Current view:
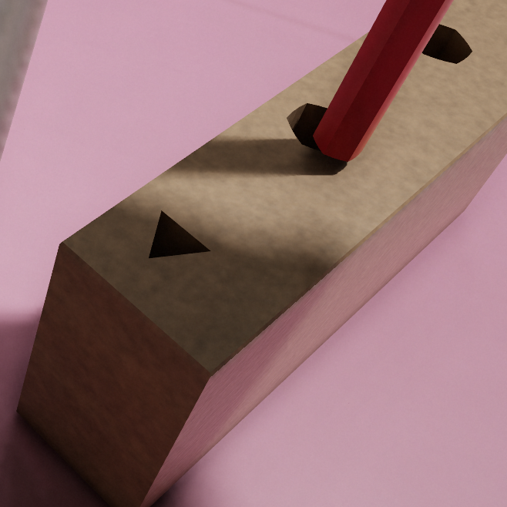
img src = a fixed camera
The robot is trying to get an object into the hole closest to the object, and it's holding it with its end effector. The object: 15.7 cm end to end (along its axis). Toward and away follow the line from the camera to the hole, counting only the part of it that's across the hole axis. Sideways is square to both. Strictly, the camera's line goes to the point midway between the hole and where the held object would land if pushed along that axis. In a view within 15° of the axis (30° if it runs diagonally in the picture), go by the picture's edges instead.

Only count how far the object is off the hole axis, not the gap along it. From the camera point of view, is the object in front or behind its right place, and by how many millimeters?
In front, 5.9 mm

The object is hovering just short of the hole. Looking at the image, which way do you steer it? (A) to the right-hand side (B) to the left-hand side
B

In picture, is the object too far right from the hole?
Yes
